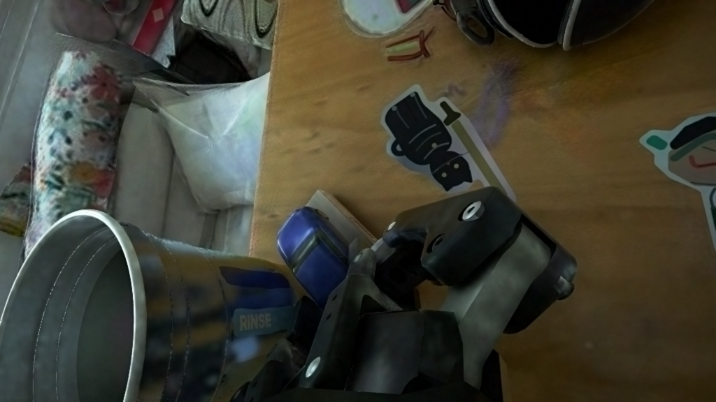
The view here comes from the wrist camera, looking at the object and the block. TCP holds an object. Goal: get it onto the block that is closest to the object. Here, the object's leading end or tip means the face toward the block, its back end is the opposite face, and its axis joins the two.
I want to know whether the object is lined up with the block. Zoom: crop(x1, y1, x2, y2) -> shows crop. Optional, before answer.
crop(200, 102, 500, 402)
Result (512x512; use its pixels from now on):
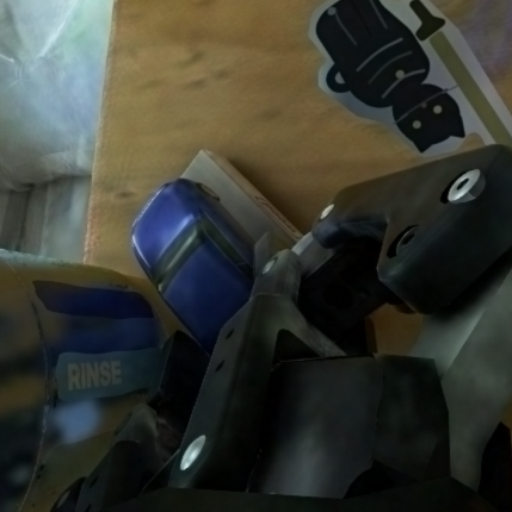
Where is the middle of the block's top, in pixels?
(246, 243)
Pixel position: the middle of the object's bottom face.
(225, 272)
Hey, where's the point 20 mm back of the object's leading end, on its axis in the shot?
(187, 269)
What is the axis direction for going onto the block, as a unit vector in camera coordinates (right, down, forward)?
[0.49, 0.21, 0.85]
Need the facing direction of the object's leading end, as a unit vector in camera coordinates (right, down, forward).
[0.48, 0.19, 0.86]
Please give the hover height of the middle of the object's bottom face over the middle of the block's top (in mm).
7.1 mm
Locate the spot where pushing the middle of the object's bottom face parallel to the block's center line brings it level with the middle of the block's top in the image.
(237, 273)
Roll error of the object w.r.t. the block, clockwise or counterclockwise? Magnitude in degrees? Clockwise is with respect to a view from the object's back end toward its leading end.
0 deg
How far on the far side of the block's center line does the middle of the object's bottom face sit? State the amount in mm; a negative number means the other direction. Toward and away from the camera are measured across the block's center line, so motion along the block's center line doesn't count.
1.5
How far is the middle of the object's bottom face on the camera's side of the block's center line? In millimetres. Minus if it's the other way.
-1.5
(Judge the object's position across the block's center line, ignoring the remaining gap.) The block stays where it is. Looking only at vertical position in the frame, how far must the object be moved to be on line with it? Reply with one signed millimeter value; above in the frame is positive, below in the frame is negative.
+10.1 mm
